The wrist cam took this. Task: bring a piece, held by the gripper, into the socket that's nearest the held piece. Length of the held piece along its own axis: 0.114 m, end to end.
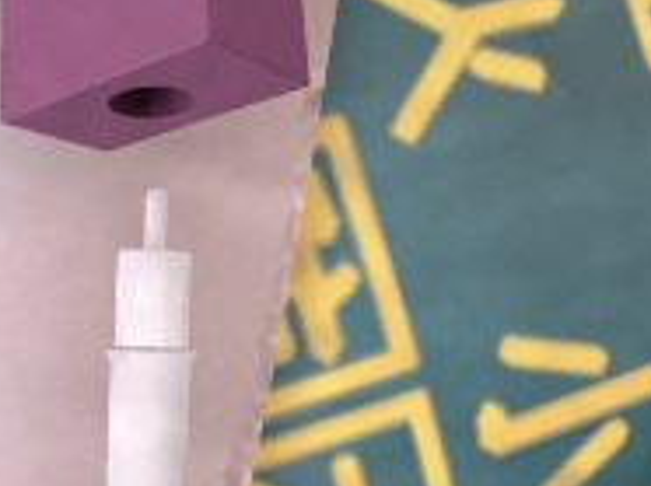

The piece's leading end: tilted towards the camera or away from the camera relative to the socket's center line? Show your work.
If it were straight, the piece would be seen about 74° from end-on
It's seen about 82° from end-on
Its tail end leans 82 - 74 = 8° away from the camera, so its leading end points towards the camera
So: towards
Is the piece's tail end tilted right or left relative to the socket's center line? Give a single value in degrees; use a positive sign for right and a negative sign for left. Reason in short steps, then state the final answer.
Leading end at (156, 188)
30 mm back along its center line: (149, 418)
If it were straight, that would be at (166, 419)
The difference has a component of 17.2 px left
At about 7.84 px/mm, that's 17.2 / 7.84 = 2.2 mm
Its tail end leans asin(2.2 / 30) = 4° that way, so its leading end points right
So: -4
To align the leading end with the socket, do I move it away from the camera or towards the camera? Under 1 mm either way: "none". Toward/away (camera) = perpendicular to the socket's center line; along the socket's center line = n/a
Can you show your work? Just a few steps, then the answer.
Leading end at (156, 188), socket at (152, 102)
Gap along the axis ≈ 14.3 mm
Pushed straight in, it lands at (152, 86)
Its miss has a component of 16.4 px towards the camera
Scale that way ≈ 2.63 px/mm
Offset = 16.4 / 2.63 = 6.2 mm
So: away
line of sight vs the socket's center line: 69°
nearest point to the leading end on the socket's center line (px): (155, 201)
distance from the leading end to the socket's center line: 6.2 mm
